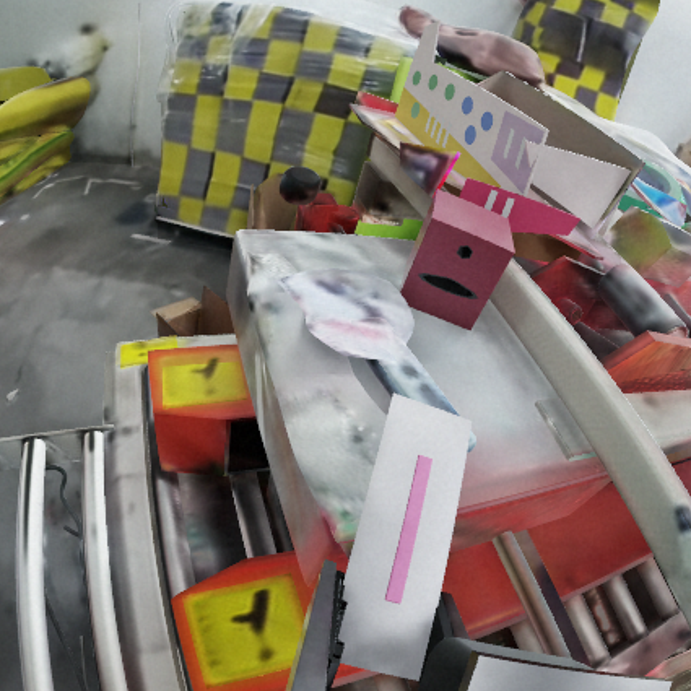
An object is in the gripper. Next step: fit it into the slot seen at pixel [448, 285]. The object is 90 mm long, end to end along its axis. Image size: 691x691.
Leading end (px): (433, 407)
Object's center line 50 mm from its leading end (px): (403, 543)
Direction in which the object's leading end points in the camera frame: [0.24, -0.87, 0.43]
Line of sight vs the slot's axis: 29°
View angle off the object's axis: 58°
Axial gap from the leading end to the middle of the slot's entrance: 113.5 mm
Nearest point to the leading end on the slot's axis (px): (433, 435)
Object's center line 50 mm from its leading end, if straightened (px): (417, 529)
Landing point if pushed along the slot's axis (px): (448, 261)
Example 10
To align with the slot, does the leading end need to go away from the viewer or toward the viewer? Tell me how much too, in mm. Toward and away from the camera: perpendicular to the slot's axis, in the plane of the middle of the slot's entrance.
Away, 14.6 mm
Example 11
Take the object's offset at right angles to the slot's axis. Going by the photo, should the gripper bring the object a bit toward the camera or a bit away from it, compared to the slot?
A bit away from the camera, 14.6 mm.
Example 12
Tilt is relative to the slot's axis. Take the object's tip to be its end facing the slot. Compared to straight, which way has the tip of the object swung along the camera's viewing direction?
Toward the camera
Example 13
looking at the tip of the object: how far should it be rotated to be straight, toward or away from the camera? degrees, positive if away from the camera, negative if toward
+14°
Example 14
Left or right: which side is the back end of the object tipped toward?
Left
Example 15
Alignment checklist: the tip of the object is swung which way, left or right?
right
